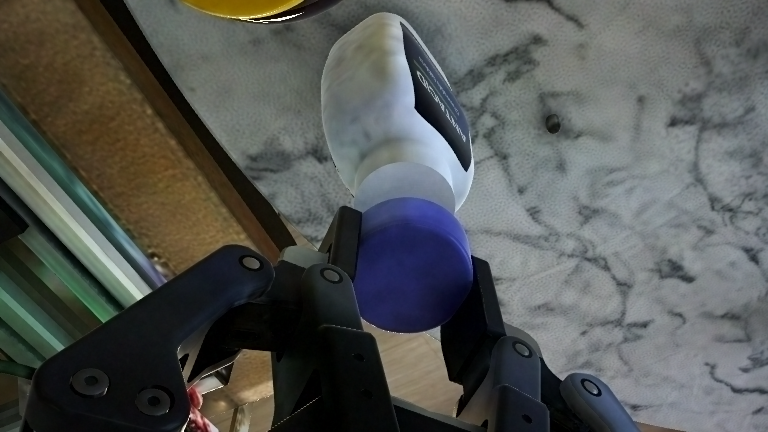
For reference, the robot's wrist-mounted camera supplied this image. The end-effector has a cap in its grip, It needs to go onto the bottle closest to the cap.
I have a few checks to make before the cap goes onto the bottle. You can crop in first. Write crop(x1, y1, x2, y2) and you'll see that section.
crop(250, 70, 520, 340)
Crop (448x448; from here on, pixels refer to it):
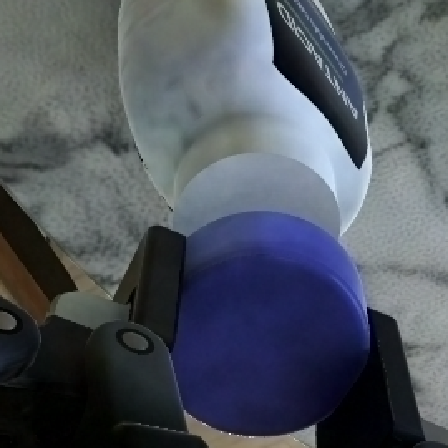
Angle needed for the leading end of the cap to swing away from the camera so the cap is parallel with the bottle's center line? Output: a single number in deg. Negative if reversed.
-6
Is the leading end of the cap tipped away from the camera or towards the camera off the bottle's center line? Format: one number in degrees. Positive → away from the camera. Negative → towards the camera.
6
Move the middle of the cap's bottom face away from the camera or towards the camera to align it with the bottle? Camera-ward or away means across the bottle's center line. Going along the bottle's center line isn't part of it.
towards
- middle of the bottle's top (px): [256, 228]
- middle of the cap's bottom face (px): [259, 306]
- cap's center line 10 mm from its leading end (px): [260, 334]
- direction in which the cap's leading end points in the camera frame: [0.01, -0.46, 0.89]
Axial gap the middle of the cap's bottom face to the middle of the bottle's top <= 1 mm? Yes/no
no
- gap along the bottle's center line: 24.2 mm
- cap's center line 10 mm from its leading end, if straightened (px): [261, 339]
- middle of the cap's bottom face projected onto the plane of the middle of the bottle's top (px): [254, 236]
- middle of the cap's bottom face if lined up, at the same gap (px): [261, 298]
